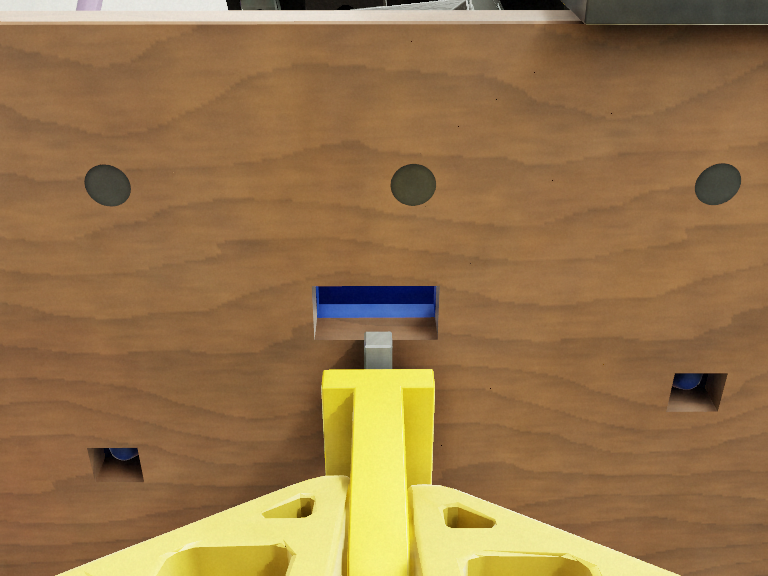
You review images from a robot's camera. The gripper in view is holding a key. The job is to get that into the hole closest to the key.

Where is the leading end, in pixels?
[378, 375]
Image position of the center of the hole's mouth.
[375, 313]
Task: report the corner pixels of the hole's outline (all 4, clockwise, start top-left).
[312, 286], [439, 286], [437, 338], [315, 338]
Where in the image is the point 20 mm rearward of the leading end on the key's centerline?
[378, 467]
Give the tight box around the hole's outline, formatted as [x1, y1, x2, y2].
[312, 286, 439, 338]
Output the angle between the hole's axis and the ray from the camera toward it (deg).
32.8
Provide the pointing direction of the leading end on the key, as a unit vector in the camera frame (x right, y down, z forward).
[-0.01, -0.50, 0.86]
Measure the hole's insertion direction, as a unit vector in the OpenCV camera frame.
[-0.01, -0.52, 0.86]
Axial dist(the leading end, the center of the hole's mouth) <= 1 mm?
yes
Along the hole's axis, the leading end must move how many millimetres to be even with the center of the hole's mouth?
0.7 mm
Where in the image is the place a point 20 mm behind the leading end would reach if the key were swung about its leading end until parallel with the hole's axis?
[378, 469]
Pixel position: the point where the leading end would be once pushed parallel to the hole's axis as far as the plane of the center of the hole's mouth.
[378, 372]
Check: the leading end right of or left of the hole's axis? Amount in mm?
0.4 mm right
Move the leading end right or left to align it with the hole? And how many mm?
0.4 mm left
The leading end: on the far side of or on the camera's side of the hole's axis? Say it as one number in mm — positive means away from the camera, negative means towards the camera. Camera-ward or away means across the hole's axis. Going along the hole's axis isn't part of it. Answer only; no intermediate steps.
10.6
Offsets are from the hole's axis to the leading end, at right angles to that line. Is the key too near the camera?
No
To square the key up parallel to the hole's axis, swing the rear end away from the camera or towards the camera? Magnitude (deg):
0.8 degrees away
